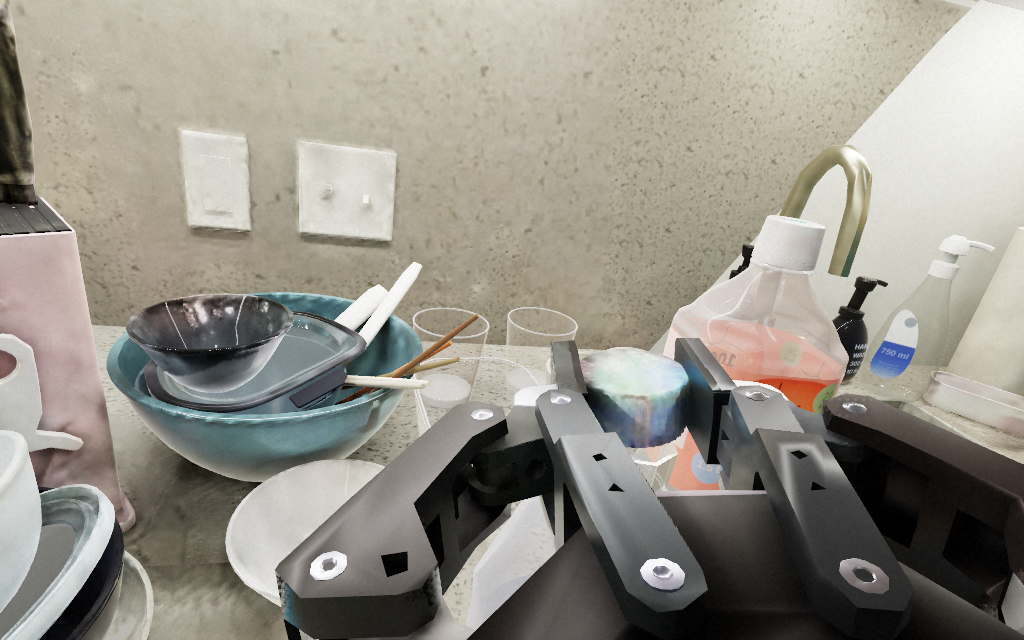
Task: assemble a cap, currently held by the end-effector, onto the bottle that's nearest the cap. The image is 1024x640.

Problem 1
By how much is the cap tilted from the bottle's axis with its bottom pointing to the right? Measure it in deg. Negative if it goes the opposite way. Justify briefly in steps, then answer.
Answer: Bottom at (628, 417)
10 mm back along its center line: (630, 388)
If it were straight, that would be at (635, 388)
The difference has a component of 5.7 px to the left
At about 3.46 px/mm, that's 5.7 / 3.46 = 1.6 mm
Its tail end leans asin(1.6 / 10) = 9° that way, so its bottom points to the right
So: 9
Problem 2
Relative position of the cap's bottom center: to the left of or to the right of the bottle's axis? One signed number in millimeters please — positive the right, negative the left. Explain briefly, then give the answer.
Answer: Bottom at (628, 417), bottle at (631, 436)
Gap along the axis ≈ 5.3 mm
Pushed straight on, it lands at (624, 432)
Its miss has a component of 7.9 px to the left
Scale that way ≈ 3.38 px/mm
Offset = 7.9 / 3.38 = 2.3 mm
So: -2.3
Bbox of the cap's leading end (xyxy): [573, 391, 686, 449]
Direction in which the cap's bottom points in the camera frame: [0.02, 0.94, 0.35]
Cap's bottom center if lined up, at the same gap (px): (635, 421)
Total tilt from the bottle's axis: 10°
